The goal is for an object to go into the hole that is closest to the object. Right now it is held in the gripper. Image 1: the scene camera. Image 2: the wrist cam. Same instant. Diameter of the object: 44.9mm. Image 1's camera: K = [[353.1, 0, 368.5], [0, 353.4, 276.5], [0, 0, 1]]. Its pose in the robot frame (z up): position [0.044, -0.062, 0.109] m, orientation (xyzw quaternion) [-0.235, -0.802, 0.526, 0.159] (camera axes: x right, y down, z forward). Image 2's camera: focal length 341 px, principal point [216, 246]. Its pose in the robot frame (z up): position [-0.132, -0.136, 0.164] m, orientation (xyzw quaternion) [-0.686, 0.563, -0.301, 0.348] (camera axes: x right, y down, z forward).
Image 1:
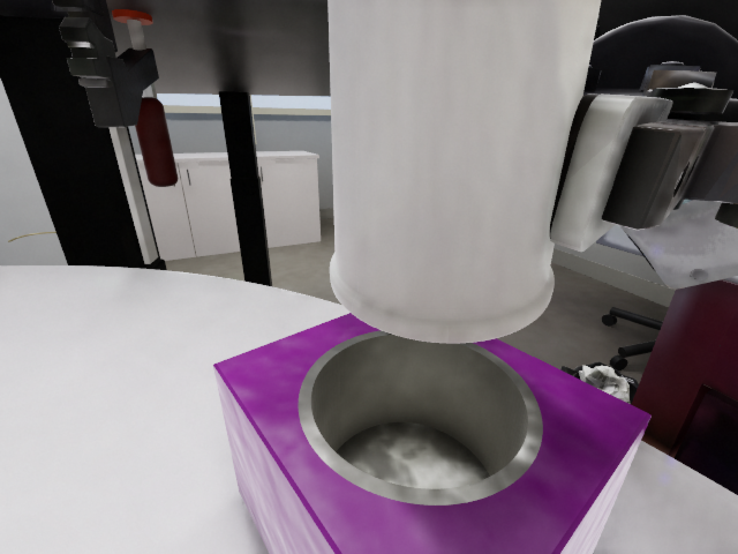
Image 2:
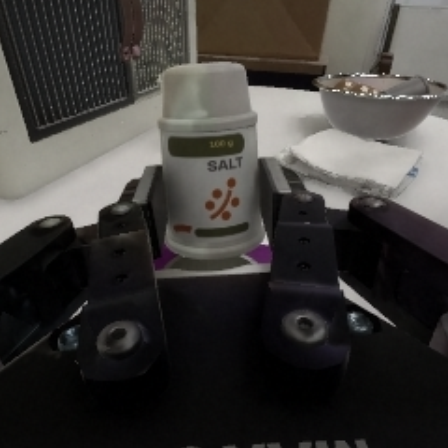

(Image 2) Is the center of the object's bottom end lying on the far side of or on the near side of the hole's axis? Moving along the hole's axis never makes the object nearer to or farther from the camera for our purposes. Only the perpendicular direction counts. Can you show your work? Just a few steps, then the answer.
Image 2: bottom at [214, 237], hole at [213, 279]
Image 1: bottom at [435, 275], hole at [415, 390]
Let g be the gap along the axis, d the offset away from image 2's camera, and s the offset to the right in image 2
s ≈ 0.3 mm
In image 2 it looks 18.9 mm out along the axis: 0.76 g + 0.65 d = 18.9
In image 1 it looks 24.0 mm out along the axis: 0.76 g - 0.52 d + 0.39 s = 24.0
Solving: g = 28.5 mm, d = -4.3 mm
So: Near side
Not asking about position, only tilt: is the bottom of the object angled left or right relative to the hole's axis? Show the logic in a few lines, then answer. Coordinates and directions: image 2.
Bottom at [214, 237]
50 mm back along its center line: [207, 118]
If it were straight, that would be at [217, 122]
The difference has a component of 10.0 px left
At about 2.68 px/mm, that's 10.0 / 2.68 = 3.7 mm
Its upper end leans asin(3.7 / 50) = 4° that way, so its bottom points right
So: Right
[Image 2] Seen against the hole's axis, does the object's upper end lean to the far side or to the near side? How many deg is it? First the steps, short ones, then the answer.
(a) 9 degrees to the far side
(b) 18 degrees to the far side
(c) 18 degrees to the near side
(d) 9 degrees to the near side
If it were straight, the object would be seen about 56° from end-on
It's seen about 65° from end-on
Its upper end leans 65 - 56 = 9° to the far side, so its bottom points to the near side
So: a
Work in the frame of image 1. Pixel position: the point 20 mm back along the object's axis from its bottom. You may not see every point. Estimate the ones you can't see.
[441, 183]
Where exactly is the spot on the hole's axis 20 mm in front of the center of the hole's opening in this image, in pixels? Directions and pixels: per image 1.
[421, 317]
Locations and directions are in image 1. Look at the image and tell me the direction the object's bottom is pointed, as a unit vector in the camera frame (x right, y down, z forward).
[0.05, 0.84, 0.54]
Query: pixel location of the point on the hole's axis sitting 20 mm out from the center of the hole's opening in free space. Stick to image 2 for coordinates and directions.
[214, 247]
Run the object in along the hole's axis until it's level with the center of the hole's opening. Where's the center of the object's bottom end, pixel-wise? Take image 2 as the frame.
[213, 284]
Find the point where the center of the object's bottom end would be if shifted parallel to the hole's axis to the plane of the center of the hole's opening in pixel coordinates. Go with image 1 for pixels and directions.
[426, 381]
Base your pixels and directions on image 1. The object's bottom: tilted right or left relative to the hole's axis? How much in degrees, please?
2 degrees right
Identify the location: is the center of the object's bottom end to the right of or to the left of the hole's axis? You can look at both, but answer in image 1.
Right
